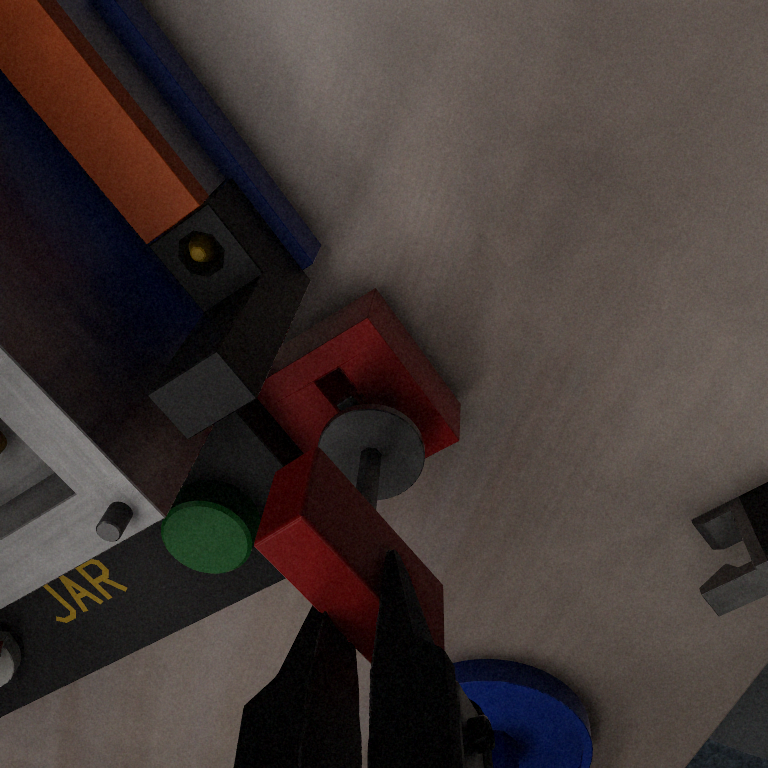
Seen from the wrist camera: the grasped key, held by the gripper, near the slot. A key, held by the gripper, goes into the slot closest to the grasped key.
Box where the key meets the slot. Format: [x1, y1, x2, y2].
[170, 290, 620, 740]
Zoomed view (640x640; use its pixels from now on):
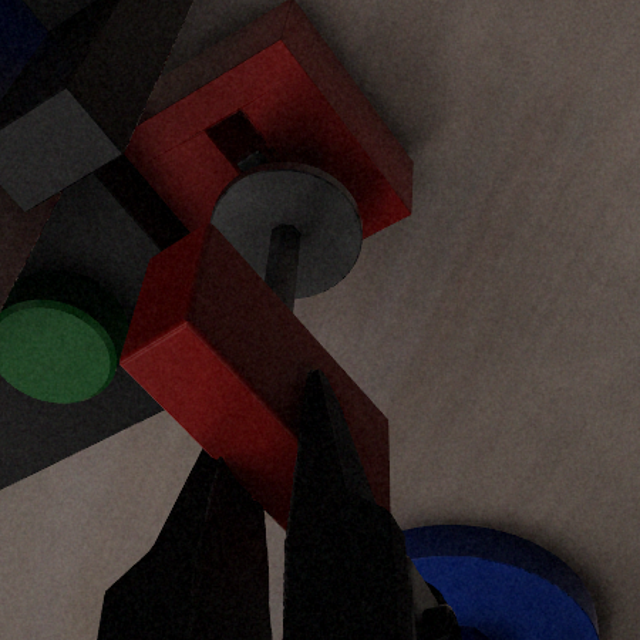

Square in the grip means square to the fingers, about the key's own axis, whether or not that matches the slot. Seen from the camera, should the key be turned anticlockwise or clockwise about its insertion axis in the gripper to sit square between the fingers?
Clockwise

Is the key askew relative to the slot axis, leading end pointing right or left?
Left

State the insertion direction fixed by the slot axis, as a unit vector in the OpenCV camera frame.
[0.10, -0.49, 0.87]

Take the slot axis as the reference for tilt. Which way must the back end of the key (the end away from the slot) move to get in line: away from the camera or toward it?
Away from the camera

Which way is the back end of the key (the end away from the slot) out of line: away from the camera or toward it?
Toward it

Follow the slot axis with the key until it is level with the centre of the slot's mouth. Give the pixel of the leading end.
(293, 181)

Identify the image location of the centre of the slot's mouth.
(267, 175)

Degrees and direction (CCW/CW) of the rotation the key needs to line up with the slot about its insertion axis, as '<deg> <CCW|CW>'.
2 CW

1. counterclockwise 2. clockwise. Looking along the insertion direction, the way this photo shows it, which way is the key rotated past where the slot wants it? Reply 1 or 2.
1

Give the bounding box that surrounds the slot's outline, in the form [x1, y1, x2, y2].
[206, 110, 326, 236]

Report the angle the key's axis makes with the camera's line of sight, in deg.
30

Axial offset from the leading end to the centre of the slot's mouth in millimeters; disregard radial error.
3.7 mm

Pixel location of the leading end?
(290, 192)

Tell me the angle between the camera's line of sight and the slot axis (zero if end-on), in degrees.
32

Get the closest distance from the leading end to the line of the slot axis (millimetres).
4.8
